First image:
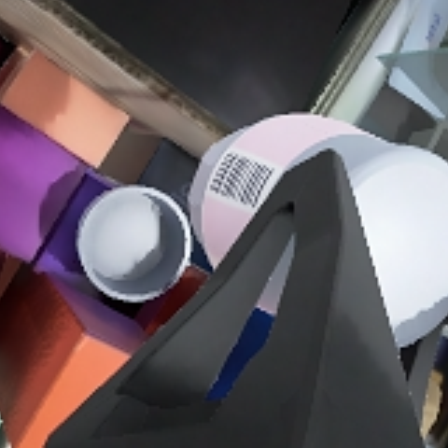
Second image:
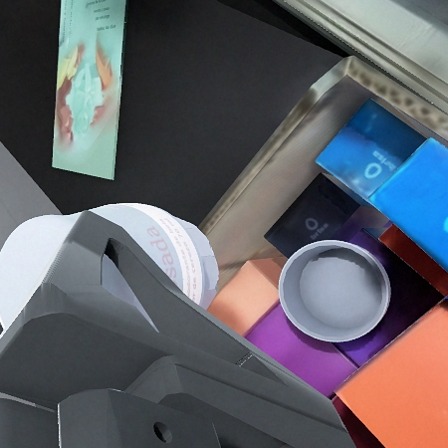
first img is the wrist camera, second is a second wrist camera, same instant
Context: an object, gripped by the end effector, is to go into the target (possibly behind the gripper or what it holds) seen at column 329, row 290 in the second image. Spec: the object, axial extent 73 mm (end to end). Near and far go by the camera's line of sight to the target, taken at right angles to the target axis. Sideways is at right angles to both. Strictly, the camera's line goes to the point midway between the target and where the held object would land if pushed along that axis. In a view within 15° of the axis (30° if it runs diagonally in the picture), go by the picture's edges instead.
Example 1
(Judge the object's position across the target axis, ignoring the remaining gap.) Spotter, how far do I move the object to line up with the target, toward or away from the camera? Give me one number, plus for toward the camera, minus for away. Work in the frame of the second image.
+28.6 mm
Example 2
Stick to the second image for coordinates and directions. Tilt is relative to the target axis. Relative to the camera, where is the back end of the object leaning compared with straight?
Toward the camera
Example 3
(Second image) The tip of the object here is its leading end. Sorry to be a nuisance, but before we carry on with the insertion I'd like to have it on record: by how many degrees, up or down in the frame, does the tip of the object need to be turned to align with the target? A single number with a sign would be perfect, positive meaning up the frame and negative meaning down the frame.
-2°
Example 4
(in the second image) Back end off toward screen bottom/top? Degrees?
Toward screen bottom, 2°
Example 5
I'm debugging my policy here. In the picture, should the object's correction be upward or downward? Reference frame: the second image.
Downward
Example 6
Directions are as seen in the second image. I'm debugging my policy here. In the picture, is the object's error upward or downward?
Upward
